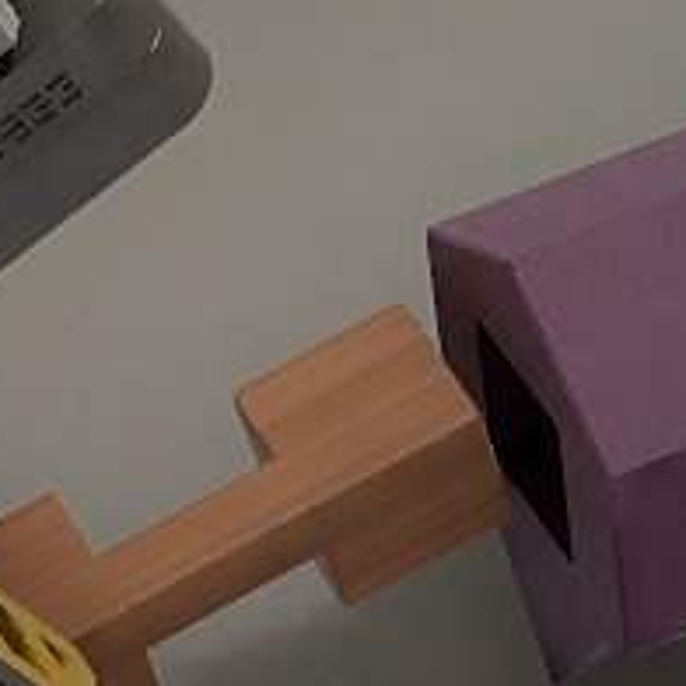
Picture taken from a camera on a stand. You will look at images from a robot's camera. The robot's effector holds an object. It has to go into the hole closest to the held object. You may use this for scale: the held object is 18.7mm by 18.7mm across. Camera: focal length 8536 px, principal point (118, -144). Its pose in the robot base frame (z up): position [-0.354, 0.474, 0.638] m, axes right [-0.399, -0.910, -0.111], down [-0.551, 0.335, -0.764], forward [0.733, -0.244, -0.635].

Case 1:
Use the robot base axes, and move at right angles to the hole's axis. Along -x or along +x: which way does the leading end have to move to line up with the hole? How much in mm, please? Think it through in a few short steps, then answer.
Move down in the image ≈ 5.7 mm, along [-0.71, 0.00, -0.70]
Move farther from the camera ≈ -1.9 mm, along [0.70, 0.00, -0.71]
x: 5.7 × -0.71 + -1.9 × 0.7 = -5.4 mm
So: -x, 5.4 mm

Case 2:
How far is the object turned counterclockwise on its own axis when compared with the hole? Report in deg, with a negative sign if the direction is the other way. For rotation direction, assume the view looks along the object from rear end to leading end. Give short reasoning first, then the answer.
Across its leading end, its midline runs from (420, 348) to (500, 466)
Matched to the hole, that would run from (422, 354) to (498, 460)
So it's rolled about 6° clockwise
So: -6

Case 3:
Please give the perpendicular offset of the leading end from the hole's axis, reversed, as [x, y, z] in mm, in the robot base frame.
[-5.4, 0.0, -2.6]

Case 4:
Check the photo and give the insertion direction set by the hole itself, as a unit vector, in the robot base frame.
[0.00, -1.00, 0.00]

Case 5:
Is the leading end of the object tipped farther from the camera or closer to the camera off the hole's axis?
Closer

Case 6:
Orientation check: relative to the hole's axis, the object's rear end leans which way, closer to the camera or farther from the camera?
Farther

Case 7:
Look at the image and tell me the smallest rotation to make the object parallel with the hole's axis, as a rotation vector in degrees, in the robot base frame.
[11, 0, 0]

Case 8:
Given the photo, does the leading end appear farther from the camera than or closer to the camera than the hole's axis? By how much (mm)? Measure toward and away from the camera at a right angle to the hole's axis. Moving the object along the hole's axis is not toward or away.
Farther, 1.9 mm

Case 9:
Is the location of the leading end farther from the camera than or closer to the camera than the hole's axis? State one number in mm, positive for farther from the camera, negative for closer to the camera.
1.9

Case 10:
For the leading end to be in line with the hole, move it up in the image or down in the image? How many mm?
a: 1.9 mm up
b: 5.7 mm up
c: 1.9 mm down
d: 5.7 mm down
d

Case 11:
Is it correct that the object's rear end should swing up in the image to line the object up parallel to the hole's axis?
Yes

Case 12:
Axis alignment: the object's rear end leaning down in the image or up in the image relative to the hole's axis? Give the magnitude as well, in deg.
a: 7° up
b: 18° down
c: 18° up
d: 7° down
d
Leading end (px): (460, 406)
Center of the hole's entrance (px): (524, 440)
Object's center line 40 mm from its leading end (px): (124, 591)
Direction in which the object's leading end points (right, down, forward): [0.87, -0.47, 0.12]
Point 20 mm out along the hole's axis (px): (350, 508)
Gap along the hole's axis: 4.6 mm
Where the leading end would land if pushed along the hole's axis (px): (499, 391)
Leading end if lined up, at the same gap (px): (484, 456)
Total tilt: 11°
